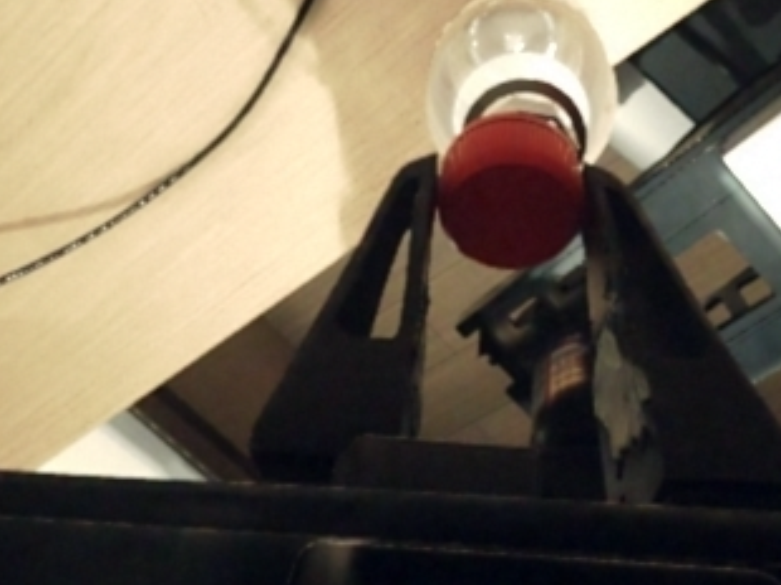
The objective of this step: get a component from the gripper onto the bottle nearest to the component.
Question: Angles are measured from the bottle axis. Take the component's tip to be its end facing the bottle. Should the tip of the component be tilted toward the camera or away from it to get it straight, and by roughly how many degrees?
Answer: Away from the camera, 11°
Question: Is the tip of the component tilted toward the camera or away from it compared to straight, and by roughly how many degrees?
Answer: Toward the camera, 11°
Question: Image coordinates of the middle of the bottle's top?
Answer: [525, 161]
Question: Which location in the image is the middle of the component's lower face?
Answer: [509, 173]
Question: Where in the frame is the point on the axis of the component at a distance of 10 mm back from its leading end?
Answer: [510, 199]
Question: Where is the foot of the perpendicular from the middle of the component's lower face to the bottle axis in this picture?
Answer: [526, 171]
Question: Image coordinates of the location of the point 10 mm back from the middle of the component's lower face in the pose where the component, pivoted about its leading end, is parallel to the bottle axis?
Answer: [510, 190]
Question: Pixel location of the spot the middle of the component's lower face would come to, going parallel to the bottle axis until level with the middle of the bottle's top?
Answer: [509, 164]
